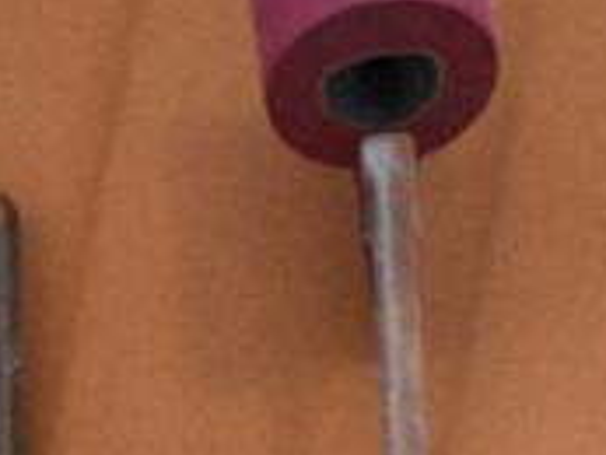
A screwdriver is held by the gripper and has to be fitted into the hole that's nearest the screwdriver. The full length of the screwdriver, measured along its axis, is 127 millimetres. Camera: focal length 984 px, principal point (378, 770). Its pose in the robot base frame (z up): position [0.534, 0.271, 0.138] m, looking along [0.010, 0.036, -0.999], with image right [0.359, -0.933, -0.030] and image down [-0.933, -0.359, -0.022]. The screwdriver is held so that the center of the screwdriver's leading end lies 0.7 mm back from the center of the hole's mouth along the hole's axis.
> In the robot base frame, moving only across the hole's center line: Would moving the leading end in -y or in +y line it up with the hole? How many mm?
+y, 0.2 mm
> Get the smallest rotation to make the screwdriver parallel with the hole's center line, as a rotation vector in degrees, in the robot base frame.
[0, 0, 5]
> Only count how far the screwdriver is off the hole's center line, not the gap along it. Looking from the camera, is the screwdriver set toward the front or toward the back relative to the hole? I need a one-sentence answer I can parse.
It is set toward the back.
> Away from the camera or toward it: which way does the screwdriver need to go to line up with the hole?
toward
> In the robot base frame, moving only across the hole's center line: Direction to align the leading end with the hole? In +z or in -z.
+z
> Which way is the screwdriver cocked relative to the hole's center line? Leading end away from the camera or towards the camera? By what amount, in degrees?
0.0°
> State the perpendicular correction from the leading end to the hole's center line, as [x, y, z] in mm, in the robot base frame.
[-0.1, 0.2, 5.3]
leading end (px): (386, 139)
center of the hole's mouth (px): (382, 93)
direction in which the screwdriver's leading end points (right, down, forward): [-0.06, -1.00, 0.02]
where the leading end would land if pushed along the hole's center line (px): (385, 132)
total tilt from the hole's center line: 4.8°
